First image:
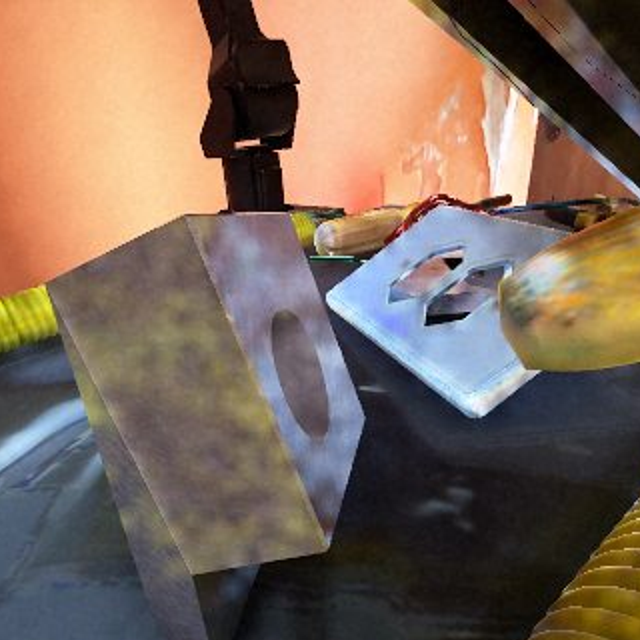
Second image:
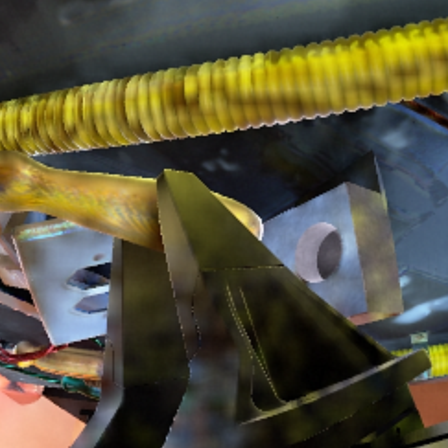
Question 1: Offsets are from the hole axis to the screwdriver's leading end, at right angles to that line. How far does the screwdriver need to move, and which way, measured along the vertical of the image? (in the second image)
2.1 mm toward the bottom
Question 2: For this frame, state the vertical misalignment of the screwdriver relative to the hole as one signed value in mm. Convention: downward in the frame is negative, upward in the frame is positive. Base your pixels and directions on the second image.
+2.1 mm
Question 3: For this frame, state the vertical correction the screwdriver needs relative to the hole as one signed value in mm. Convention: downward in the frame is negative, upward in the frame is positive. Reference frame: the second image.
-2.1 mm
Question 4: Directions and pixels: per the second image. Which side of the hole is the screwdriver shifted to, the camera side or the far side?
The far side, 2.8 mm.
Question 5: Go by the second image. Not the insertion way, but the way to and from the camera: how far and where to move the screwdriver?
2.8 mm closer to the camera
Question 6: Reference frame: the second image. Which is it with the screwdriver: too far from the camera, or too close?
Too far from the camera, 2.8 mm.
